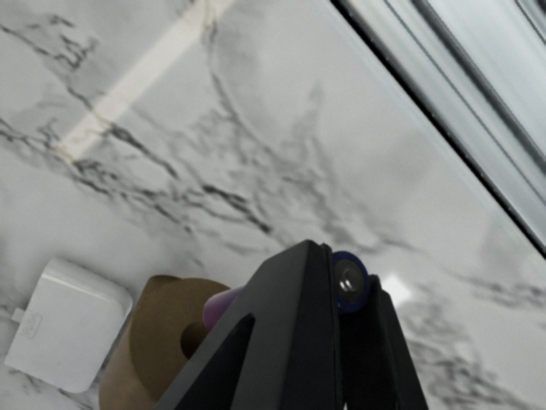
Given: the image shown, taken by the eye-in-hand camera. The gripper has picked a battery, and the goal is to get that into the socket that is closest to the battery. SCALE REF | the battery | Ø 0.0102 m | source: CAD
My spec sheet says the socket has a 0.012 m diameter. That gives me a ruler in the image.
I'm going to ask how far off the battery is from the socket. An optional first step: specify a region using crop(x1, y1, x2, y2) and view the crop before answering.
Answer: crop(140, 250, 290, 400)
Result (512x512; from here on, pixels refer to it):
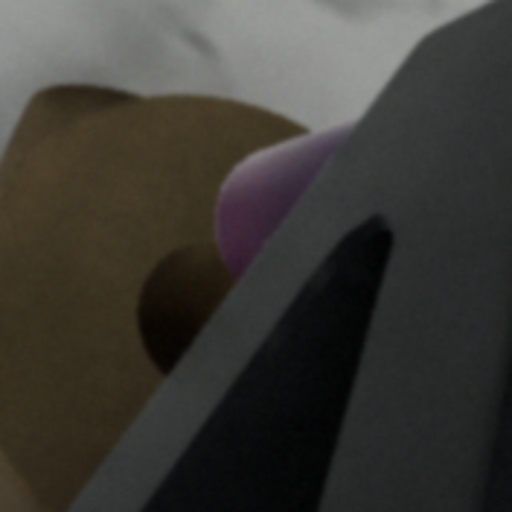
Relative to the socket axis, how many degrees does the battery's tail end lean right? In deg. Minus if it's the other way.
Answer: 11
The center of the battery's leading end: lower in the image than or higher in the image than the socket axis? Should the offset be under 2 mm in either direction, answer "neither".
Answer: neither
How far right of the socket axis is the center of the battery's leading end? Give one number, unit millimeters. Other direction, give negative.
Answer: -1.7
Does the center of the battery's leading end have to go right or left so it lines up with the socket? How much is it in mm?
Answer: Right, 1.7 mm
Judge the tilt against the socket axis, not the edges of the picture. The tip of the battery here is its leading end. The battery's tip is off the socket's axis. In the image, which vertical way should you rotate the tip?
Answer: Down
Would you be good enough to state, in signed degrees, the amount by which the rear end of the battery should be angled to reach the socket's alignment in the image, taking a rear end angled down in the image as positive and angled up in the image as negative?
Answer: -13°
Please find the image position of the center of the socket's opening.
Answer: [215, 318]
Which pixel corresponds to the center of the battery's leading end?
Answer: [278, 227]
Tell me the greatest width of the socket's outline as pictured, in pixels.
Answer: 160 px
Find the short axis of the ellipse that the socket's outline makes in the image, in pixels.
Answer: 146 px
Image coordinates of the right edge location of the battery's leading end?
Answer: [343, 242]
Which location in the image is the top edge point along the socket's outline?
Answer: [221, 244]
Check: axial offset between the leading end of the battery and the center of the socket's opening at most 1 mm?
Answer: No
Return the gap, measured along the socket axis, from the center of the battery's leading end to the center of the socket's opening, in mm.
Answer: 19.2 mm
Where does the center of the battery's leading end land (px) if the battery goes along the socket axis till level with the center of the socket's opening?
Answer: [192, 330]
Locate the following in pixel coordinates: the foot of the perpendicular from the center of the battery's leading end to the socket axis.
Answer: [302, 215]
